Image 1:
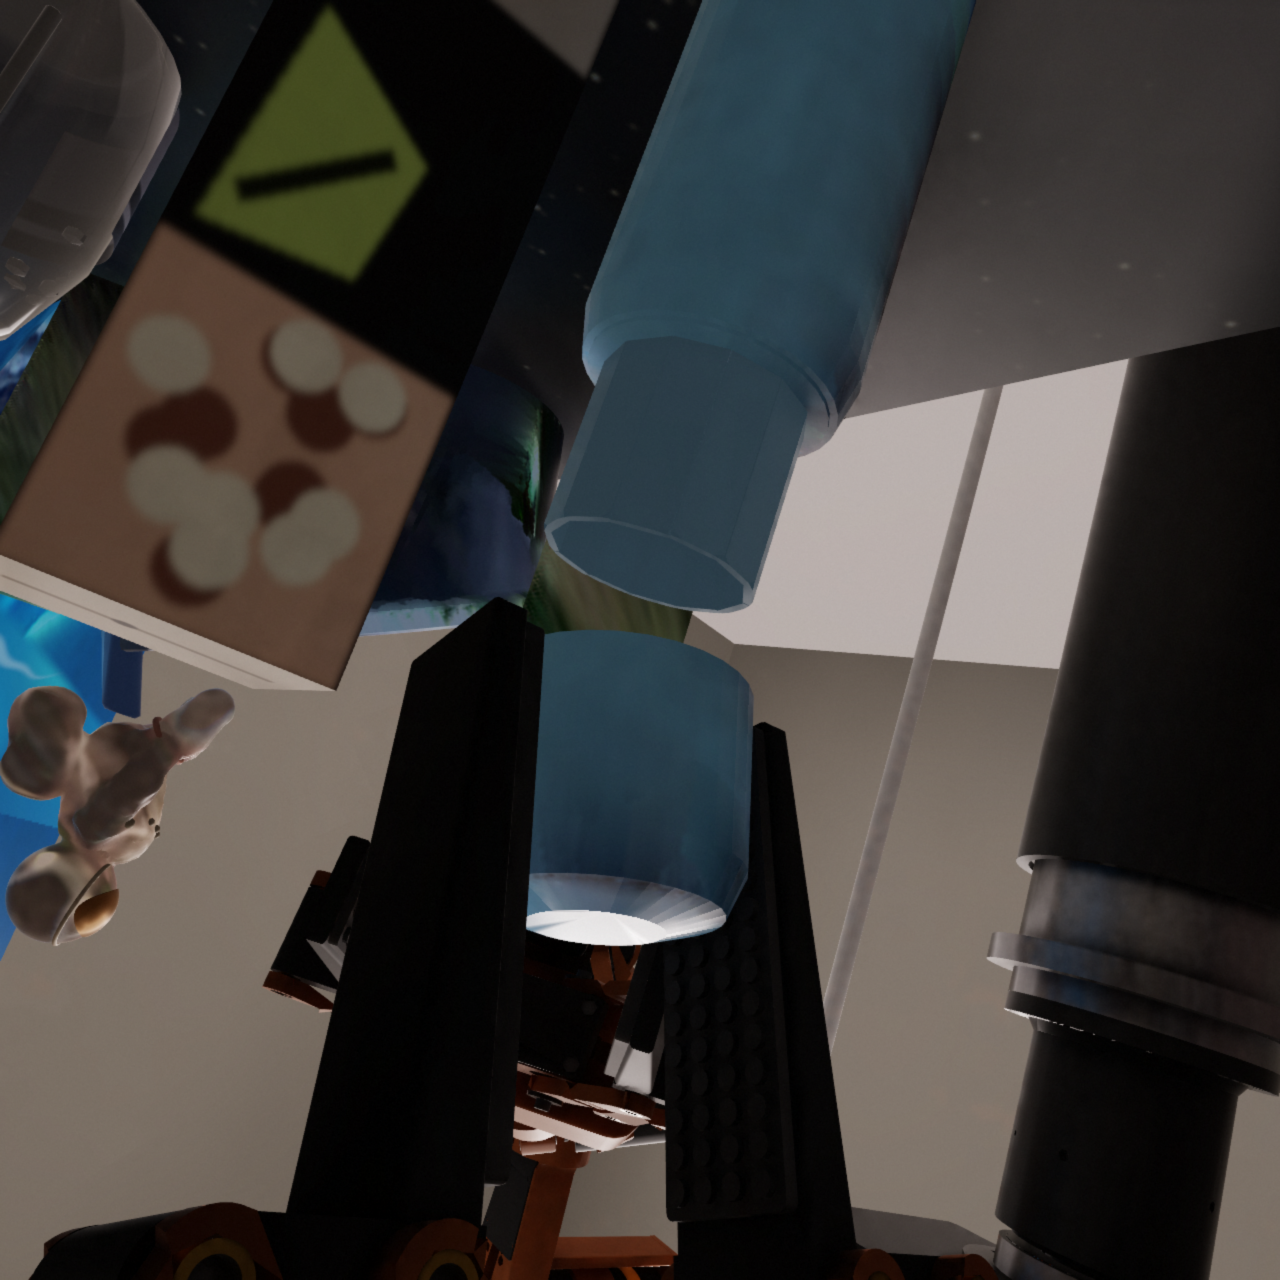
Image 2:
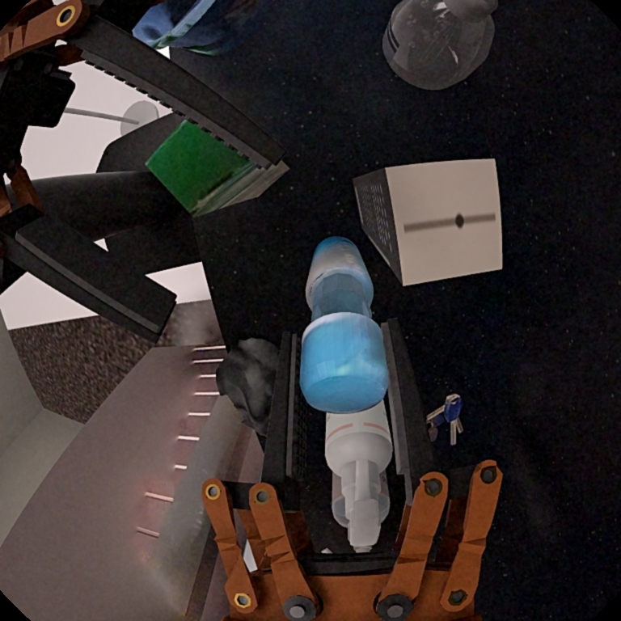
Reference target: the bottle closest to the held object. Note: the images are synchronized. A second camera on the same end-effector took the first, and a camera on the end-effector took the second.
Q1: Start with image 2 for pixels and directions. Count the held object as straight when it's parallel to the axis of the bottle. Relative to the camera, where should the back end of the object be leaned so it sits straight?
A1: Toward the camera

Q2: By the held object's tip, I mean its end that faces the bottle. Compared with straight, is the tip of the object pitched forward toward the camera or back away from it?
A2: The tip is pitched forward toward the camera.

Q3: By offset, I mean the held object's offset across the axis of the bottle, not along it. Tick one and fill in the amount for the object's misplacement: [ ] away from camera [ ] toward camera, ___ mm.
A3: Away from camera, 2.5 mm

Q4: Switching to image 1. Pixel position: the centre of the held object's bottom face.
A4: (616, 697)

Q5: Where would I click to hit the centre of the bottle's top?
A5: (647, 568)

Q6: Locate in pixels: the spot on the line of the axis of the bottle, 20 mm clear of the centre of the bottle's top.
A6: (604, 694)

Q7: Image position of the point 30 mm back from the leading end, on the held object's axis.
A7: (596, 909)

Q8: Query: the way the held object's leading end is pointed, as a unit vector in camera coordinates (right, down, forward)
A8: [0.07, -0.87, 0.48]

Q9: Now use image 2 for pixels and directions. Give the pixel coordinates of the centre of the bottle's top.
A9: (341, 318)

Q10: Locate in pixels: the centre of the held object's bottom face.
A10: (342, 341)

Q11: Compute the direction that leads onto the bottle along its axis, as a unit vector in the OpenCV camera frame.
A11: [0.06, -0.41, 0.91]

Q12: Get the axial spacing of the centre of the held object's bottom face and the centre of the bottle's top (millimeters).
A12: 20.2 mm

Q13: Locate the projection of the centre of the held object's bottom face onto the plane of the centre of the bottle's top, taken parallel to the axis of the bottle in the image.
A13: (341, 322)

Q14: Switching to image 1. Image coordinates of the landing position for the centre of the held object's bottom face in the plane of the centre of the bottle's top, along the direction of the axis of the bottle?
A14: (659, 568)
